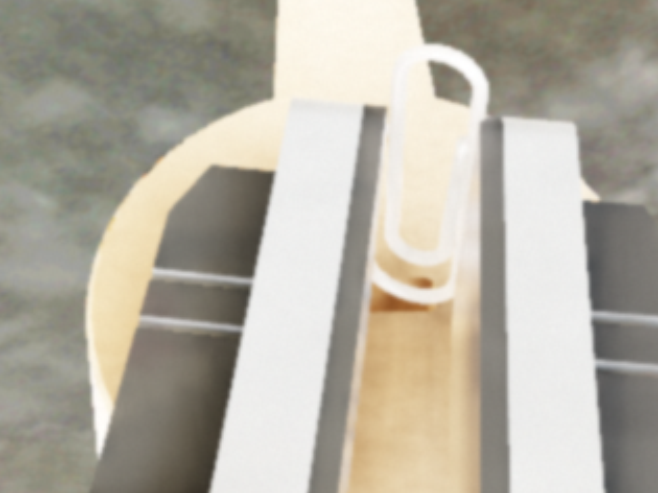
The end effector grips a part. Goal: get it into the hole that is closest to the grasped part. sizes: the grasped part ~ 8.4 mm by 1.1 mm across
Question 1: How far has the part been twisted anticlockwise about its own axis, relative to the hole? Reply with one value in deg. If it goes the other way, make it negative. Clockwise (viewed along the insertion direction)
-22
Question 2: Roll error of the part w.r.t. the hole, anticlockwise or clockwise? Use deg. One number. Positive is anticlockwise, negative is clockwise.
-22
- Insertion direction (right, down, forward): [-0.08, 0.71, 0.70]
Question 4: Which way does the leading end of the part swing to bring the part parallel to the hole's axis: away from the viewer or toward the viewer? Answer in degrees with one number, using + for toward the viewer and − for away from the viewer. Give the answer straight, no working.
0
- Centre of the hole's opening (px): (372, 295)
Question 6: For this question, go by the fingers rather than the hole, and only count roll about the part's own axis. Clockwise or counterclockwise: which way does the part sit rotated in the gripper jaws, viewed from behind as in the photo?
Clockwise
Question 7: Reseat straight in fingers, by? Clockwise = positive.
-13°
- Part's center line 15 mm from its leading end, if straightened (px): (425, 178)
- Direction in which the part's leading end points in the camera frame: [-0.06, 0.71, 0.70]
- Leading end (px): (408, 297)
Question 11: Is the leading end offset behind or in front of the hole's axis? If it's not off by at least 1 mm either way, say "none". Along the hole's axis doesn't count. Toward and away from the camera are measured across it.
none
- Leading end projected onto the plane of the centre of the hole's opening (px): (407, 303)
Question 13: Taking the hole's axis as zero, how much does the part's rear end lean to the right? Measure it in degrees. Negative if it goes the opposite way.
-1
